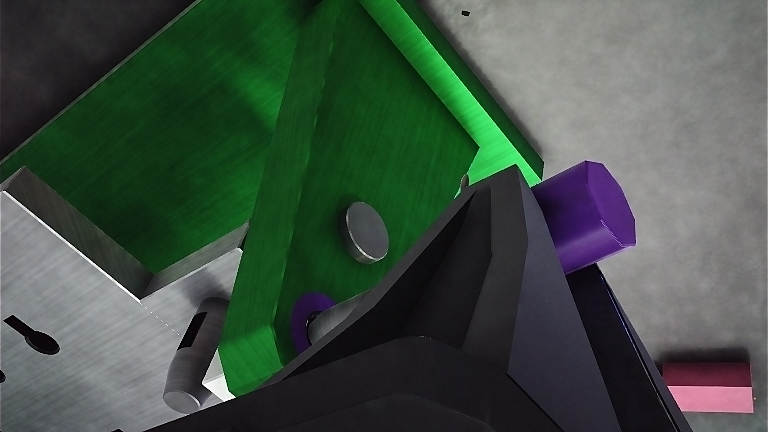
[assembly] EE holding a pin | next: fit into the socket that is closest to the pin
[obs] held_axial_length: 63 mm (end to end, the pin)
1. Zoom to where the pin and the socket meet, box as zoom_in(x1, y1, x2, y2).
zoom_in(250, 290, 360, 400)
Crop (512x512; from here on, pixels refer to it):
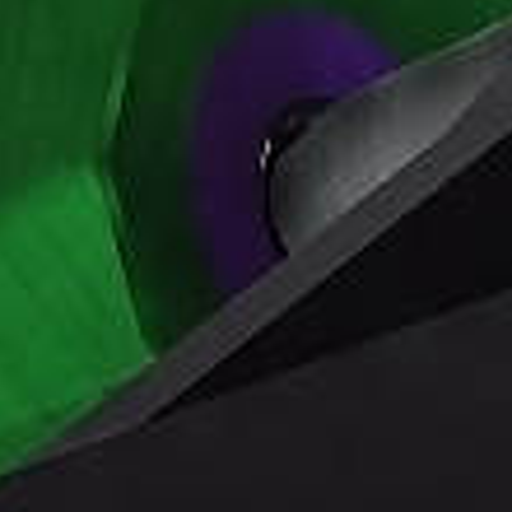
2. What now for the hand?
Shift the pin 4.7 mm away from the viewer. Then guide it straight in.
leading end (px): [317, 217]
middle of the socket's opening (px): [343, 213]
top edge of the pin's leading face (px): [285, 143]
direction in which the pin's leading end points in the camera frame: [-0.75, 0.40, 0.54]
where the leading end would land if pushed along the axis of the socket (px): [272, 237]
